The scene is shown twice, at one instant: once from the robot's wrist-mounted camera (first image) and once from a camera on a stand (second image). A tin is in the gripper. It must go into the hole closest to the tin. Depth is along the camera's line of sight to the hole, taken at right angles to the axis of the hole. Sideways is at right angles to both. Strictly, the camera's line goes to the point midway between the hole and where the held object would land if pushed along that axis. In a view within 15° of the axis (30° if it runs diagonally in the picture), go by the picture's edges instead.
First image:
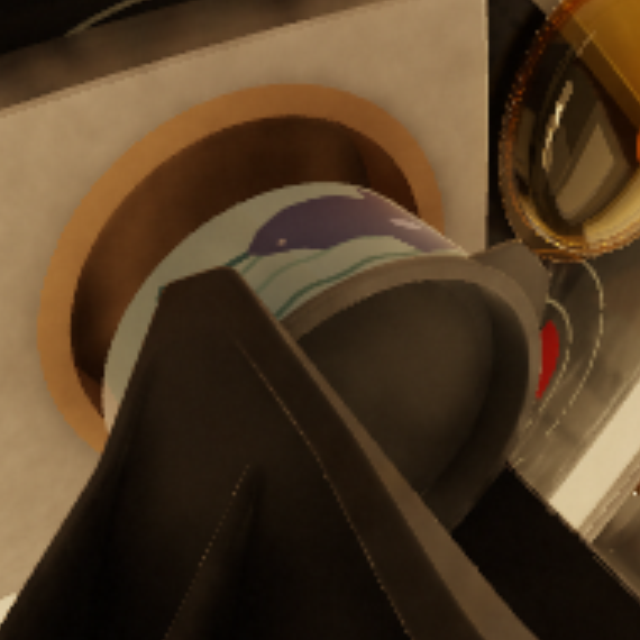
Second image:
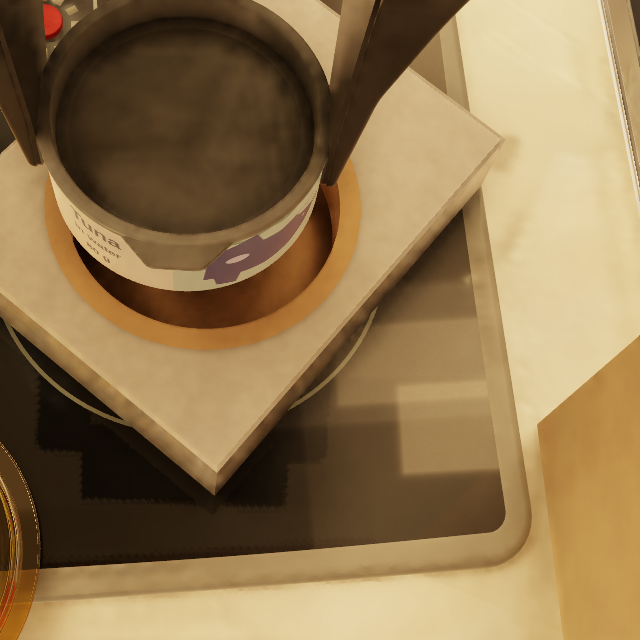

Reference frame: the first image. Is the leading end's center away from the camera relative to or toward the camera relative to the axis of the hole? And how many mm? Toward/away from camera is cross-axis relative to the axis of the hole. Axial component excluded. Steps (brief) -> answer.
The first image: leading end at (284, 359), hole at (261, 303)
The second image: leading end at (187, 167), hole at (205, 200)
Let g be the gap along the axis, d the offset away from the first image's camera, and s the offset to the right in the first image
s ≈ -3.4 mm
In the first image it looks 9.7 mm out along the axis: 0.66 g + 0.75 d + 0.01 s = 9.7
In the second image it looks -4.6 mm across the axis (right is positive): -0.97 d - 0.24 s = -4.6
Solving: g = 8.4 mm, d = 5.6 mm
Answer: Away, 5.6 mm
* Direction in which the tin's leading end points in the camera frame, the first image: [-0.47, -0.42, 0.78]
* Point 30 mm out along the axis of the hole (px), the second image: (206, 142)
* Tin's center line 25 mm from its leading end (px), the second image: (186, 117)
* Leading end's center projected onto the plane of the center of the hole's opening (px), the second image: (187, 182)
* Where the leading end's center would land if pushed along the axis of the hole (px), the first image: (262, 334)
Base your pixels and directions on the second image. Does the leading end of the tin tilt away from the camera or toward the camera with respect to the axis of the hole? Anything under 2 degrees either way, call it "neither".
neither
